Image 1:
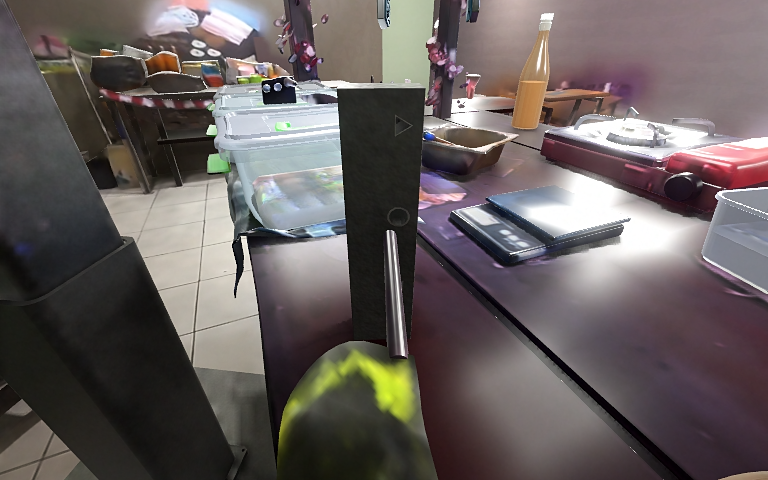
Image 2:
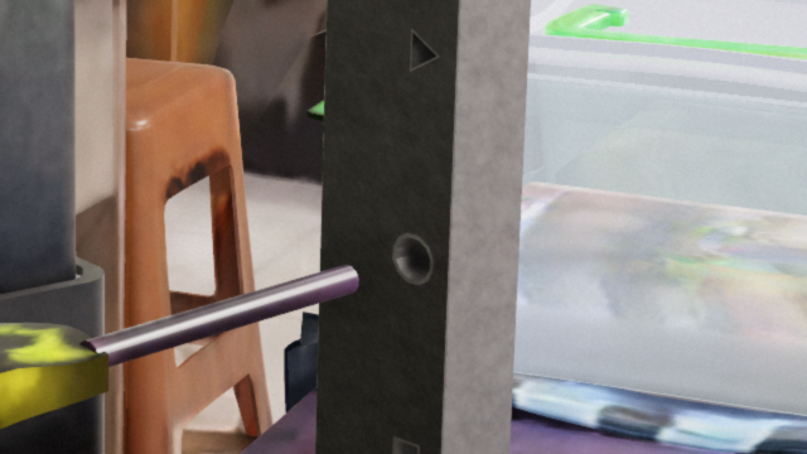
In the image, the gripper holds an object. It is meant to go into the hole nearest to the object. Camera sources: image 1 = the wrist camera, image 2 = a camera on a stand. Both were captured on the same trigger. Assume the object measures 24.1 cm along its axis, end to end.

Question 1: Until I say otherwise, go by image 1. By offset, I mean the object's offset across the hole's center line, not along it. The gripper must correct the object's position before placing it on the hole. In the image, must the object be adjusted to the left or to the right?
To the right
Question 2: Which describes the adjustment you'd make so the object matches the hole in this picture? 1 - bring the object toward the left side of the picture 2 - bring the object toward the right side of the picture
2
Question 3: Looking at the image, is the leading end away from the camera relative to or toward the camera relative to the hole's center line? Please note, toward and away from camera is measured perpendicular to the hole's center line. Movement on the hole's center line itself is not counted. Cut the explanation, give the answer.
away
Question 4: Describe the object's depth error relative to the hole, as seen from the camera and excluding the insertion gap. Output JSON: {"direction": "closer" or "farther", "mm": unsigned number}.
{"direction": "farther", "mm": 2.3}
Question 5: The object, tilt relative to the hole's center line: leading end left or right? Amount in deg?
0.7° left
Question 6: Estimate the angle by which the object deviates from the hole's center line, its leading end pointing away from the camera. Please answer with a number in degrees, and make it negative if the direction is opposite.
-0.7
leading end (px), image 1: (389, 235)
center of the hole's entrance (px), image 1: (398, 217)
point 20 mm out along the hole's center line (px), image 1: (401, 232)
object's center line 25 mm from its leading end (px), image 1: (392, 258)
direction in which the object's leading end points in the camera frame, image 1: [-0.05, -0.52, 0.85]
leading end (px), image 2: (348, 278)
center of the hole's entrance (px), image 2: (412, 259)
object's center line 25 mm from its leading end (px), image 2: (284, 299)
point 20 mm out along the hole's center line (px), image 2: (362, 274)
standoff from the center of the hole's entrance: 18.2 mm
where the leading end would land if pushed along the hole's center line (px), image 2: (393, 265)
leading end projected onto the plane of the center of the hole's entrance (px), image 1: (388, 221)
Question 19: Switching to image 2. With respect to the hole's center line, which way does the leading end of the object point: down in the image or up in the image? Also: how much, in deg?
0.8° up
